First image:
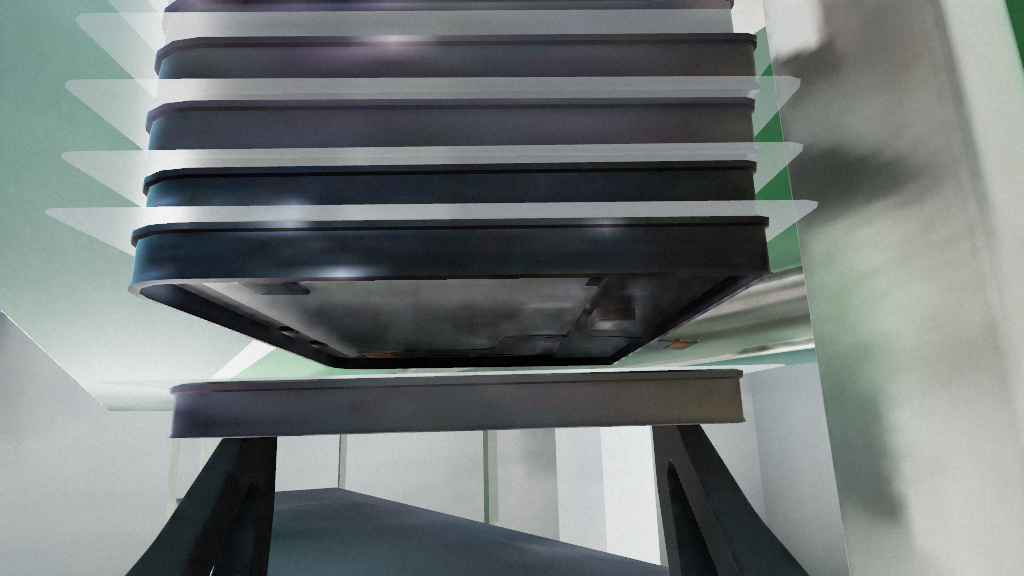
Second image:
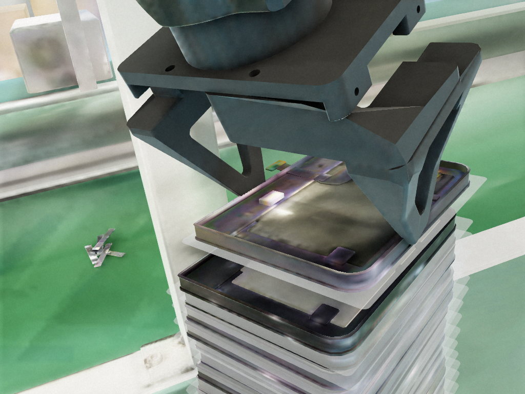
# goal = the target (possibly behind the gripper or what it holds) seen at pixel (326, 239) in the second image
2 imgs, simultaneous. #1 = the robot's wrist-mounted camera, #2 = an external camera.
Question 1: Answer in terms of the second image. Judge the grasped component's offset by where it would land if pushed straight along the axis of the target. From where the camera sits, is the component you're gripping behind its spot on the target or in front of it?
Behind
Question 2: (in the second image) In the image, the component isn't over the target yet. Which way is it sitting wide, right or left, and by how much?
Right, 8.4 mm
